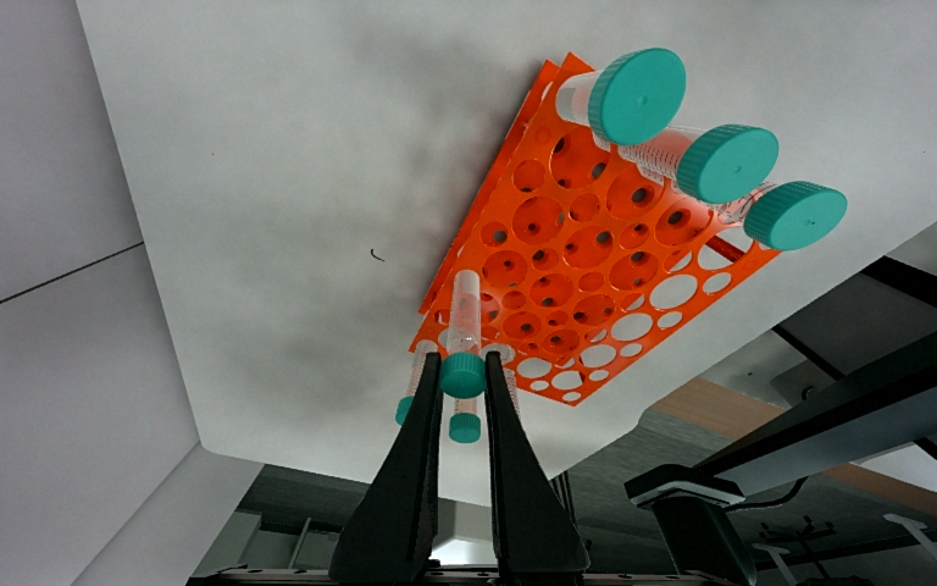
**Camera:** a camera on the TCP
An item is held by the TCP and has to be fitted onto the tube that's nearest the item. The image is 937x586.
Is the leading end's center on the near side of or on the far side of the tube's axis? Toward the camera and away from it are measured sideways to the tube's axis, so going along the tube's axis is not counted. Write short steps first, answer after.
Leading end at [463, 367], tube at [463, 349]
Gap along the axis ≈ 5.6 mm
Pushed straight on, it lands at [464, 357]
Its miss has a component of 7.8 px to the far side
Scale that way ≈ 1.38 px/mm
Offset = 7.8 / 1.38 = 5.7 mm
=> Far side
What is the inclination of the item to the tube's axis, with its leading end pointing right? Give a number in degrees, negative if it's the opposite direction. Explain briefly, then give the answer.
Leading end at [463, 367]
10 mm back along its center line: [462, 385]
If it were straight, that would be at [462, 385]
The difference has a component of 0.1 px left
At about 2.24 px/mm, that's 0.1 / 2.24 = 0.0 mm
Its tail end leans asin(0.0 / 10) = 0° that way
=> 0
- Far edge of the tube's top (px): [463, 361]
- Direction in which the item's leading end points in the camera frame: [0.03, -0.59, 0.81]
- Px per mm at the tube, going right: 2.1
